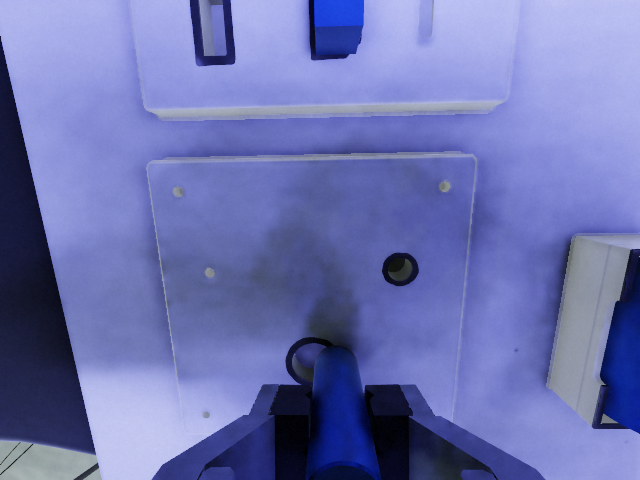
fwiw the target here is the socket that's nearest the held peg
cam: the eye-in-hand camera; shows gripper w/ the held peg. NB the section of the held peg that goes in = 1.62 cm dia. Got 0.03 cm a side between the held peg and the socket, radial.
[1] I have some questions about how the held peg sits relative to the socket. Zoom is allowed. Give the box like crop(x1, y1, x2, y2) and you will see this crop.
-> crop(180, 220, 440, 480)
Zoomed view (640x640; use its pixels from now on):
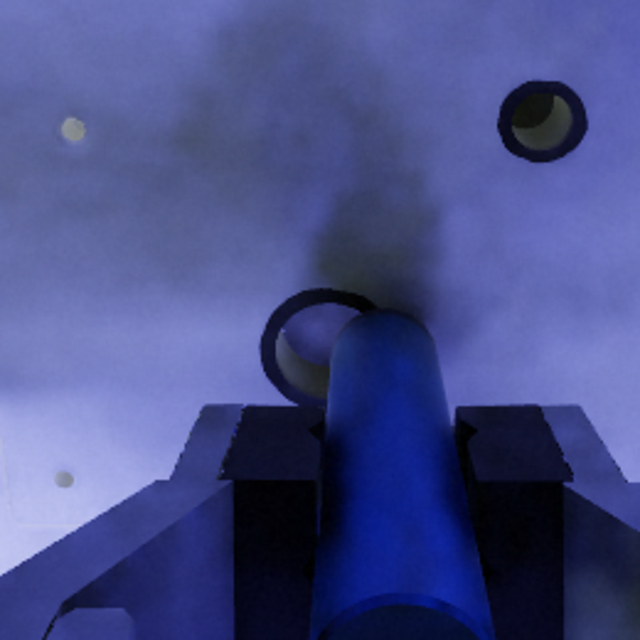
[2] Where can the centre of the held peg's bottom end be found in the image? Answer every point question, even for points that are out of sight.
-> [384, 357]
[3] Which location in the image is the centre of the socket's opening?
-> [329, 352]
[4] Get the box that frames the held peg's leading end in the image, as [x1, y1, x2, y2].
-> [331, 306, 437, 406]
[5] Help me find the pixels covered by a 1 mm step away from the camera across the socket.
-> 5.6
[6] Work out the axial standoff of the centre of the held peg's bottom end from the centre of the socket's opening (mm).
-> 3
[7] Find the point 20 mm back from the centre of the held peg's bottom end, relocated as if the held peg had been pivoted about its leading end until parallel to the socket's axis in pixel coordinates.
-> [390, 460]
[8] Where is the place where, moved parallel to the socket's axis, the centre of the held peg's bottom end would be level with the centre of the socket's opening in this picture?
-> [383, 345]
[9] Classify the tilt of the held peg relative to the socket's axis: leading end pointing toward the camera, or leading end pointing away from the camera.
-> Away
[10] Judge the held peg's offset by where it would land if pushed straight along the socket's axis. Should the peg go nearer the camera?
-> No
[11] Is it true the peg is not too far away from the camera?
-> Yes
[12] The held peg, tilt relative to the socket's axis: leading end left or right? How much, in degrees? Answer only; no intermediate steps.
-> 0.7° right
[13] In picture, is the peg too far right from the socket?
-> Yes
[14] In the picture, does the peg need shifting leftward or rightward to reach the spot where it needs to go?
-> It needs shifting leftward.
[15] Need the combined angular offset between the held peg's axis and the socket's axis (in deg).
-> 6.5
